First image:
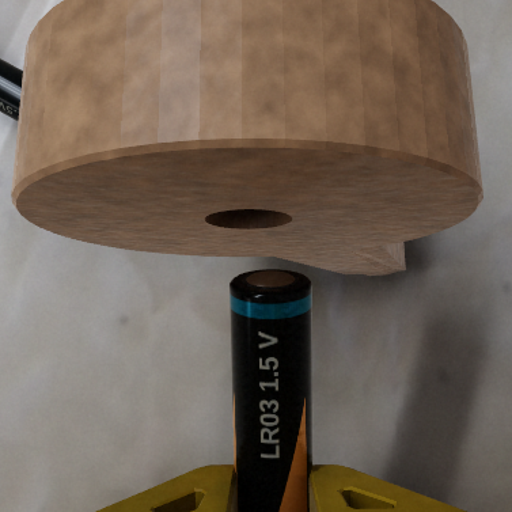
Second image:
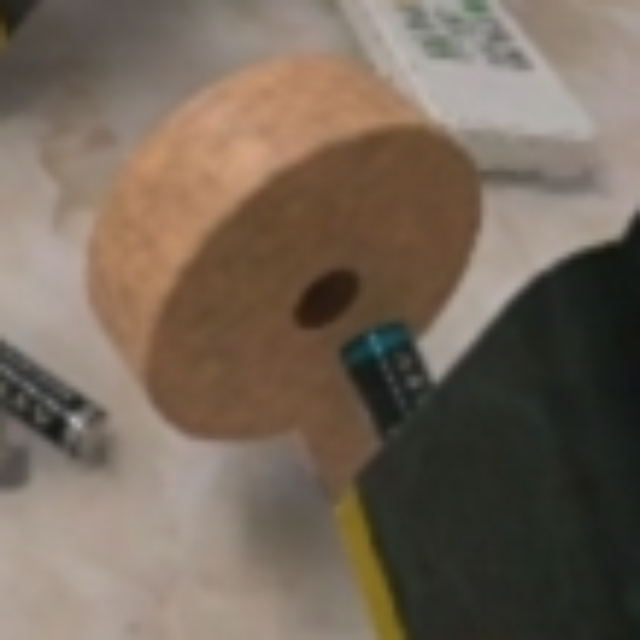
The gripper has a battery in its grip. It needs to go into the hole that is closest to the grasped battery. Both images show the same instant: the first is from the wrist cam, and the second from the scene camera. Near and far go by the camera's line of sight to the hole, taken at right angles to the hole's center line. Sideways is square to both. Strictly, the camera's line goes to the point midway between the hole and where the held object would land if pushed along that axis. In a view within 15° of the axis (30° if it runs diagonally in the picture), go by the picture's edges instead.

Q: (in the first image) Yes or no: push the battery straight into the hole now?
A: No. Swing the battery's tail end 26 deg closer to the camera, pivoting on its leading end. Move the battery 3 mm left and 1 mm closer to the camera. Then slide it straight in.
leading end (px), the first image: (270, 276)
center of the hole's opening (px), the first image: (248, 219)
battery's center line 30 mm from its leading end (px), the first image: (273, 498)
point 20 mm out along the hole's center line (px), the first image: (249, 388)
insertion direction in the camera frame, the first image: [-0.01, -0.96, 0.27]
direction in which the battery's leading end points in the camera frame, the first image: [-0.02, -0.99, -0.17]
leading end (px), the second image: (370, 333)
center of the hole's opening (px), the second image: (327, 299)
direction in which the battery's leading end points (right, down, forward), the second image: [-0.41, -0.87, 0.26]
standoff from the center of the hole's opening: 7 mm
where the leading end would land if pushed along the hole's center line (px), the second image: (341, 300)
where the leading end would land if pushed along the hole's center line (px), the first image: (269, 221)
